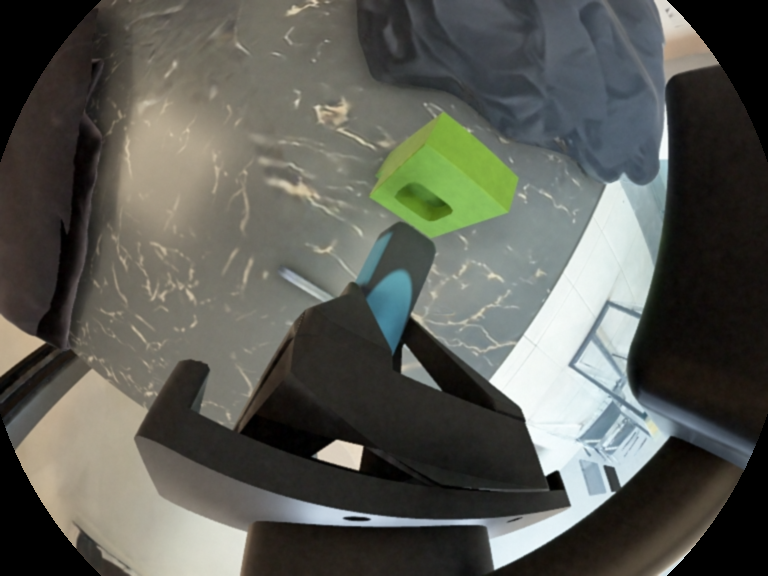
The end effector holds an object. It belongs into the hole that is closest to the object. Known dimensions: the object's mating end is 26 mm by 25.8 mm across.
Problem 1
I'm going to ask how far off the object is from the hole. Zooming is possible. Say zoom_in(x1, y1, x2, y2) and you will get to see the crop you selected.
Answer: zoom_in(320, 150, 520, 350)
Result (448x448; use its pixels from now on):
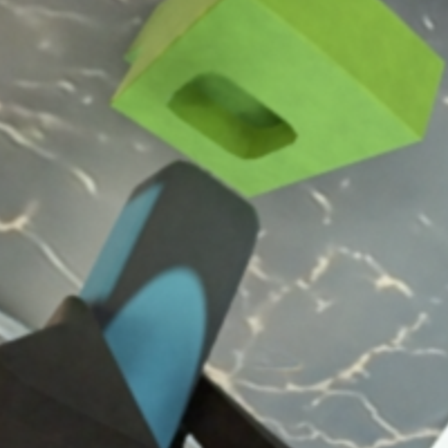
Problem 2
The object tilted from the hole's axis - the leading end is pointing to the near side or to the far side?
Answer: far side
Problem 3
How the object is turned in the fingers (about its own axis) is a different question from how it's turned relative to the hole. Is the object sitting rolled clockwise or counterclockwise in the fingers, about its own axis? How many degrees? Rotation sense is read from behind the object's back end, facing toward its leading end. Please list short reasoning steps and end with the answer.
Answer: Across its leading end, its midline runs from (161, 165) to (241, 220)
Square in the fingers, that would run from (161, 165) to (241, 220)
So it's rolled about 0°
=> 0°
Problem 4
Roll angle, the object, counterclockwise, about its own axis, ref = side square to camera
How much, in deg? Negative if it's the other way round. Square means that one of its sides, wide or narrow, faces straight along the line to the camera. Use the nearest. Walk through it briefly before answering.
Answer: Across its leading end, its midline runs from (161, 165) to (241, 220)
Square to the camera, that would run from (156, 171) to (248, 214)
So it's rolled about 20° clockwise
=> -20
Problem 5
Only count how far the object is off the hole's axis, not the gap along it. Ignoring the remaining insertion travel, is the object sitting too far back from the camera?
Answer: Yes.
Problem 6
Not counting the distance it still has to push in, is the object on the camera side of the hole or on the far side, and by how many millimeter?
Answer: On the far side, 5.0 mm.
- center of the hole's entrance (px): (229, 119)
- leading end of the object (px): (202, 193)
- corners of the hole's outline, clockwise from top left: (159, 104), (210, 64), (307, 137), (245, 164)
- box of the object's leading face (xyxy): [141, 149, 267, 230]
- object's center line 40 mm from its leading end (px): (128, 349)
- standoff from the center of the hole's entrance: 17.7 mm
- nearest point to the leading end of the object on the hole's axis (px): (198, 181)
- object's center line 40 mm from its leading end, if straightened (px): (124, 351)
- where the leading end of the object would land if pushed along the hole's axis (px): (232, 132)
